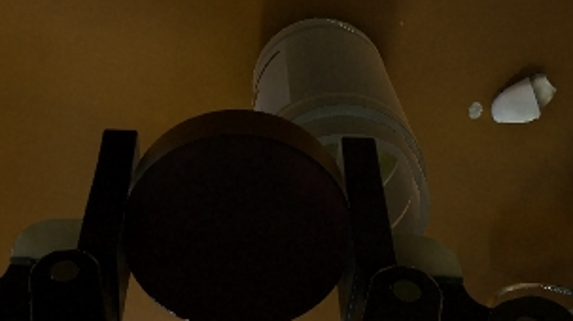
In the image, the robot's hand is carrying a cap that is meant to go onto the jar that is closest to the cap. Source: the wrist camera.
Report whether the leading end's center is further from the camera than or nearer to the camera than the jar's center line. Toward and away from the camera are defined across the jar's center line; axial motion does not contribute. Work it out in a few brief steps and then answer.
Leading end at [237, 208], jar at [343, 210]
Gap along the axis ≈ 17.5 mm
Pushed straight on, it lands at [239, 169]
Its miss has a component of 48.8 px nearer to the camera
Scale that way ≈ 3.93 px/mm
Offset = 48.8 / 3.93 = 12.4 mm
=> Nearer
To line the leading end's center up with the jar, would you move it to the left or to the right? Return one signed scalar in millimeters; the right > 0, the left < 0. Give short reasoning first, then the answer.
Leading end at [237, 208], jar at [343, 210]
Gap along the axis ≈ 17.5 mm
Pushed straight on, it lands at [239, 169]
Its miss has a component of 100.9 px to the left
Scale that way ≈ 4.49 px/mm
Offset = 100.9 / 4.49 = 22.5 mm
=> +22.5
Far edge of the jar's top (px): [347, 281]
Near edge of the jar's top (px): [339, 133]
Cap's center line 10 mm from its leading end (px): [236, 235]
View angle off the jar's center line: 30°
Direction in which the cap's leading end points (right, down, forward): [0.04, -0.45, 0.89]
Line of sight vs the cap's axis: 30°
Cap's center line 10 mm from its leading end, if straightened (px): [235, 234]
